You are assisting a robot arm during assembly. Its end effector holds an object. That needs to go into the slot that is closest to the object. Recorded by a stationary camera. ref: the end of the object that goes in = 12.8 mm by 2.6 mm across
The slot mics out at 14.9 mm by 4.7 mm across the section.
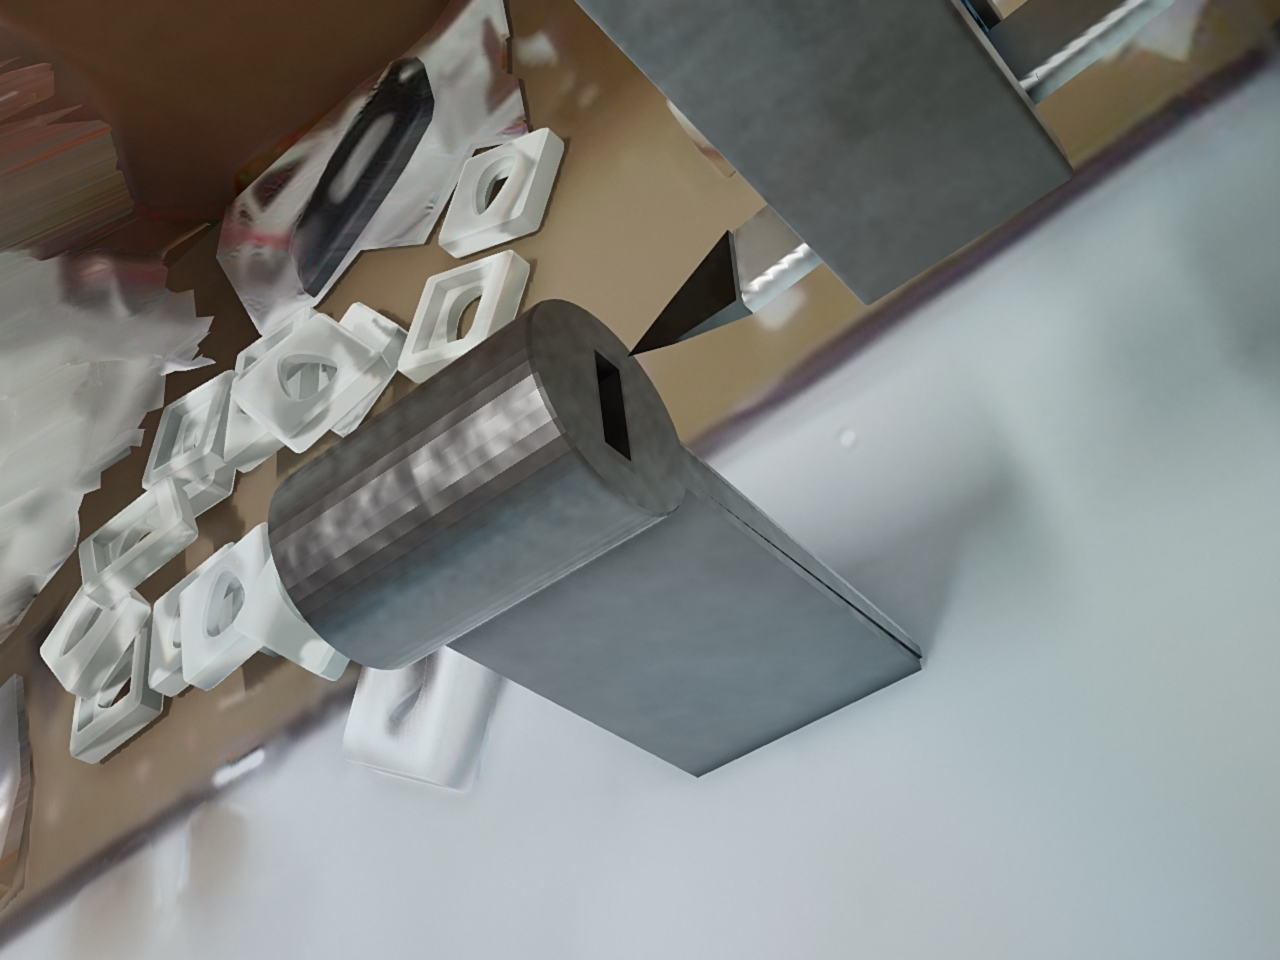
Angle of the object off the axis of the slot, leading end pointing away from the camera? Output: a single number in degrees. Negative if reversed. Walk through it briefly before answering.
If it were straight, the object would be seen about 68° from end-on
It's seen about 64° from end-on
Its tail end leans 68 - 64 = 4° nearer to the camera, so its leading end points further from the camera
=> +4
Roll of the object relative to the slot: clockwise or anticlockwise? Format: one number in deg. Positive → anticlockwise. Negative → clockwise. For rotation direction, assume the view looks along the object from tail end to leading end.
-6
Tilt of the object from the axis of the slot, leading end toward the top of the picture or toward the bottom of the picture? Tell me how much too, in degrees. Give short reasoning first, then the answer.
Leading end at (626, 357)
50 mm back along its center line: (998, 73)
If it were straight, that would be at (1020, 101)
The difference has a component of 35.0 px toward the top of the picture
At about 10.29 px/mm, that's 35.0 / 10.29 = 3.4 mm
Its tail end leans asin(3.4 / 50) = 4° that way, so its leading end points toward the bottom of the picture
=> Down, 4°
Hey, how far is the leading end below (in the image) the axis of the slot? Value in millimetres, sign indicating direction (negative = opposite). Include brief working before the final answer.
Leading end at (626, 357), slot at (612, 404)
Gap along the axis ≈ 4.6 mm
Pushed straight in, it lands at (595, 377)
Its miss has a component of 31.8 px toward the top of the picture
Scale that way ≈ 8.72 px/mm
Offset = 31.8 / 8.72 = 3.6 mm
=> -3.6
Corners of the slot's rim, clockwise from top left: (593, 348), (619, 369), (631, 462), (605, 441)
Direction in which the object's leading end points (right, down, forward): [-0.72, 0.51, 0.47]
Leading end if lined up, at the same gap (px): (643, 384)
